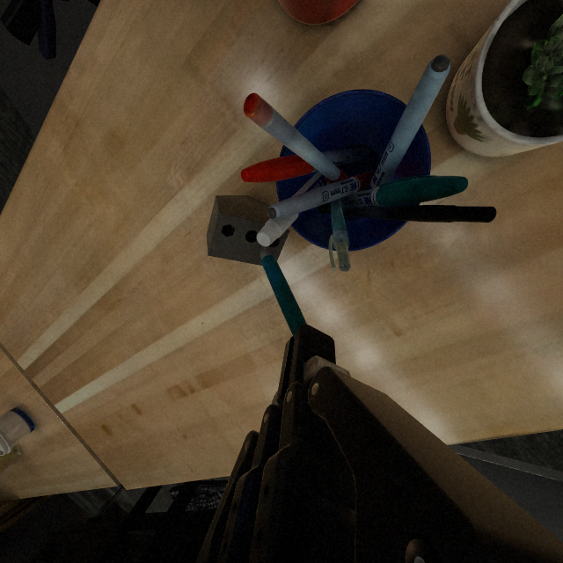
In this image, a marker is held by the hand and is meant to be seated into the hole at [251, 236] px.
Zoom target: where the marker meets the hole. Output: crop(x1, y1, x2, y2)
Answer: crop(190, 190, 290, 290)
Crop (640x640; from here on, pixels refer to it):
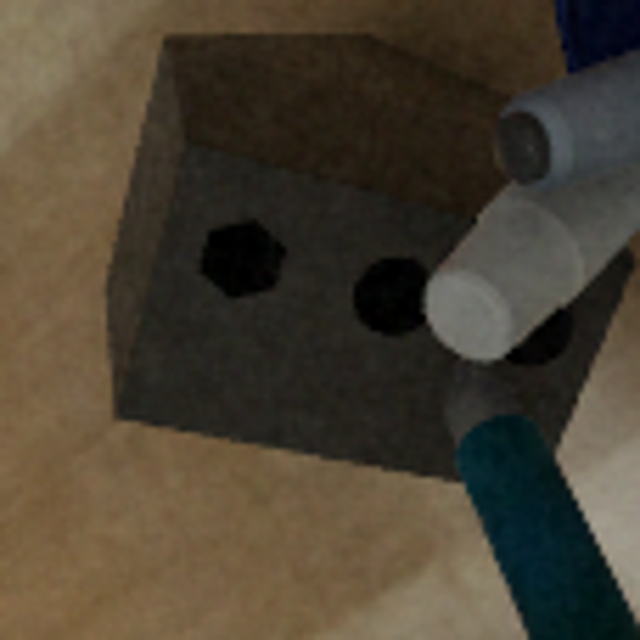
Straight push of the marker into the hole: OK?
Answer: Not yet. Swing the marker's rear end 14.1° nearer to the camera, pivoting on its leading end. Move the marker 4.1 mm to the left and 5.7 mm nearer to the camera. Then guide it straight in.
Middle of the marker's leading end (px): (460, 362)
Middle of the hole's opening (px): (395, 296)
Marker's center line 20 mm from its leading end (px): (513, 479)
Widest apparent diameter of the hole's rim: 86 px
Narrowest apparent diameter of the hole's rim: 77 px
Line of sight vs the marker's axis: 45.3°
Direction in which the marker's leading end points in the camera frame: [-0.35, -0.74, 0.58]
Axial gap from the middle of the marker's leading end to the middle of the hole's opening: 10.5 mm
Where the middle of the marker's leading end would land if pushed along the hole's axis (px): (442, 321)
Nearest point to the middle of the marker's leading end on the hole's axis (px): (411, 336)
